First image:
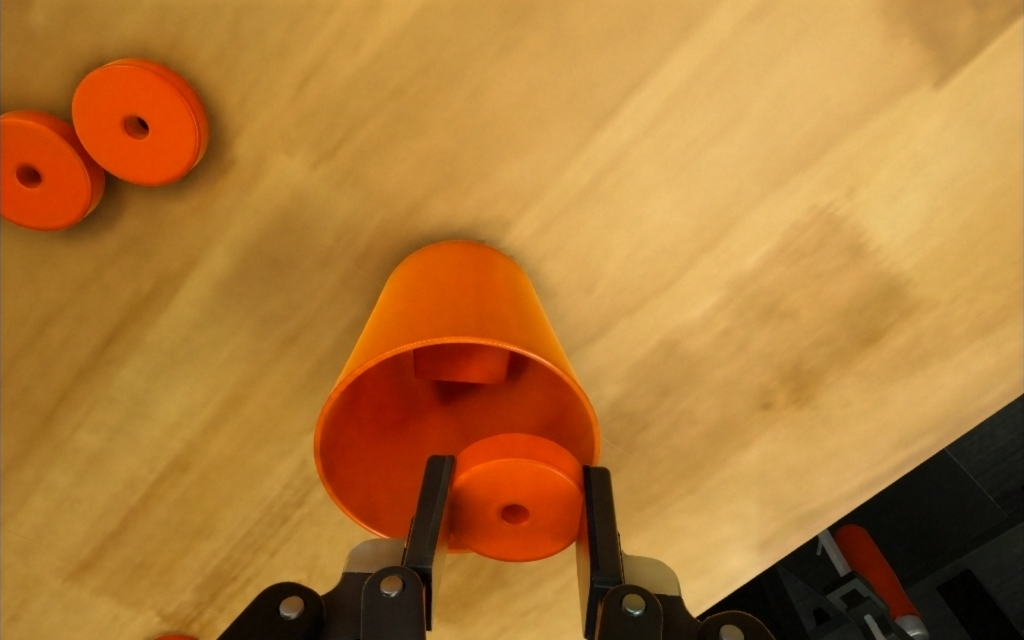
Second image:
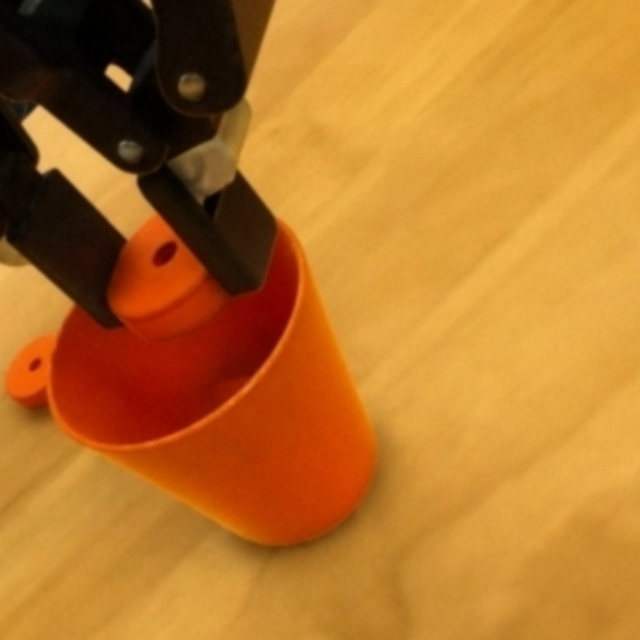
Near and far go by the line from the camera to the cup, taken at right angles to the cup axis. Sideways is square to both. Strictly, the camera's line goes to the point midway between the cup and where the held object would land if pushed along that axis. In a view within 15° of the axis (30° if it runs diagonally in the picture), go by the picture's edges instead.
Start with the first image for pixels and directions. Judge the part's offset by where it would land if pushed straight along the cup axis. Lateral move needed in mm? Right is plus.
-15.0 mm
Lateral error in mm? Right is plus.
15.0 mm
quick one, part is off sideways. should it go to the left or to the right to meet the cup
to the left
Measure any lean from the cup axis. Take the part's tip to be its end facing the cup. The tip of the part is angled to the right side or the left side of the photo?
It is angled to the right side.
